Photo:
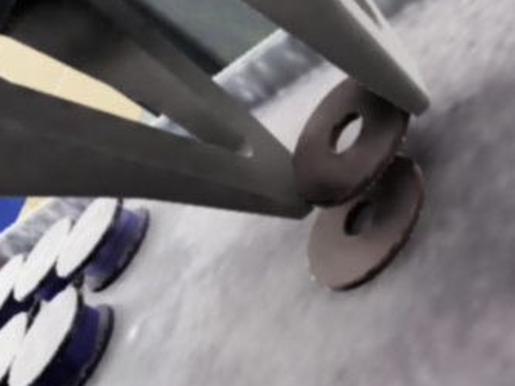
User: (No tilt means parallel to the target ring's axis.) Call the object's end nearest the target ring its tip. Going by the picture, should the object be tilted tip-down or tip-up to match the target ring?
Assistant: tip-down
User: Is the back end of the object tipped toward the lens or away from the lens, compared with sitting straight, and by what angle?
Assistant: Toward the lens, 5°
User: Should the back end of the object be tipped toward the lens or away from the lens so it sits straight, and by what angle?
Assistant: Away from the lens, 5°
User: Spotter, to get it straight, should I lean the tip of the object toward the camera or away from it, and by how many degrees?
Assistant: Toward the camera, 5°
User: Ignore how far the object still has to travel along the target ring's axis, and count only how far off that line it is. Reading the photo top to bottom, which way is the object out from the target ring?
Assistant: Toward the top
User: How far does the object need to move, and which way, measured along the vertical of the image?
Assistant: 11.2 mm toward the bottom
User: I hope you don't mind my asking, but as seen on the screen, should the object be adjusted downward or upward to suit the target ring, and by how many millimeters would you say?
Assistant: Downward, 11.2 mm
